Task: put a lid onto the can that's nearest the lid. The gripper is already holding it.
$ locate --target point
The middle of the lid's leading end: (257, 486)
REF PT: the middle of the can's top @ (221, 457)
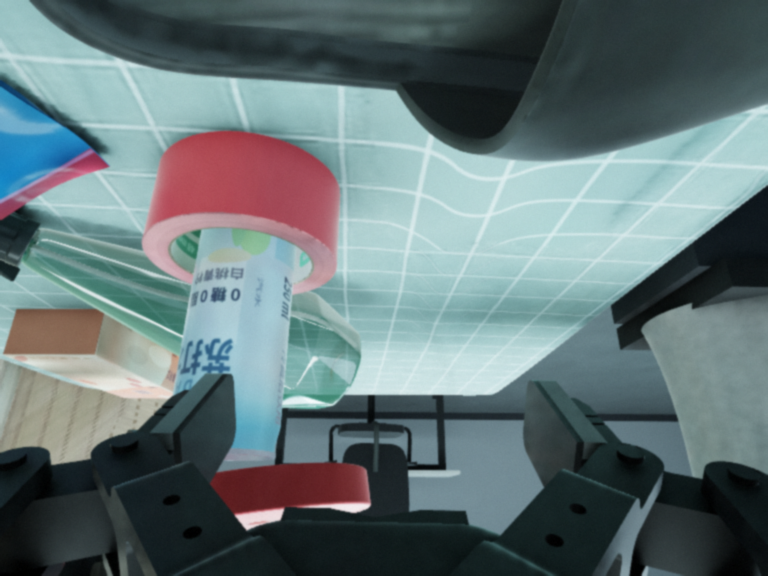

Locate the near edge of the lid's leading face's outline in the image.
(261, 465)
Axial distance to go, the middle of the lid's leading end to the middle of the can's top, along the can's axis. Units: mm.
12 mm
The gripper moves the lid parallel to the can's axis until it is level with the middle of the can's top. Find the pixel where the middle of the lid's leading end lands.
(260, 456)
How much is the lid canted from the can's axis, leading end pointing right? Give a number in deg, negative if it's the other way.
-7
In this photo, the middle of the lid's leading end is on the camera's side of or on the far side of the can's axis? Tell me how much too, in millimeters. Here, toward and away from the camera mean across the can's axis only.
Hard to tell from this view: somewhere between 21 mm to the camera's side and 7 mm to the far side. I'd look again from closer, or from another side.
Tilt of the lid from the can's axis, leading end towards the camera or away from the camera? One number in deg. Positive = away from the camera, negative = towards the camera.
7
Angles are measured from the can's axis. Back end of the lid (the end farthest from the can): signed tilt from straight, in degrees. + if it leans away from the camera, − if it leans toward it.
-7°
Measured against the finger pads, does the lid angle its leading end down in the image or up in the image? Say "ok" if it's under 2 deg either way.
up
